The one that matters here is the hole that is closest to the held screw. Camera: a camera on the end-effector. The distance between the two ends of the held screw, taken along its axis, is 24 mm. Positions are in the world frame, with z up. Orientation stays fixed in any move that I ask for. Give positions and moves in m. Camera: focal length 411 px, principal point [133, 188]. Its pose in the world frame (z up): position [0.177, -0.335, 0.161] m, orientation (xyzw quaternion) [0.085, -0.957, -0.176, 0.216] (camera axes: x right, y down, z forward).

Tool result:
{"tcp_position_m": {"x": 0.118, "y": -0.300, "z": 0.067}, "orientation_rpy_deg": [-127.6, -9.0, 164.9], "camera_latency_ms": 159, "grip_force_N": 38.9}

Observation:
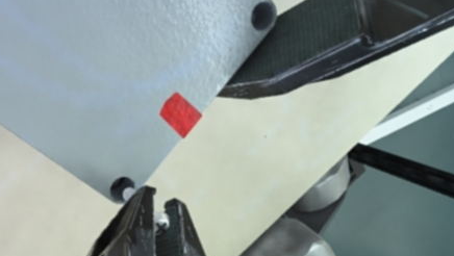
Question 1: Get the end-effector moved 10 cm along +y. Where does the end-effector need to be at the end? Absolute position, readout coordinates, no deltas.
{"x": 0.118, "y": -0.200, "z": 0.067}
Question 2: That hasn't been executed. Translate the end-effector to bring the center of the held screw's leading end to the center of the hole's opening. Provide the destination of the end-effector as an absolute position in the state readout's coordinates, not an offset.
{"x": 0.120, "y": -0.301, "z": 0.066}
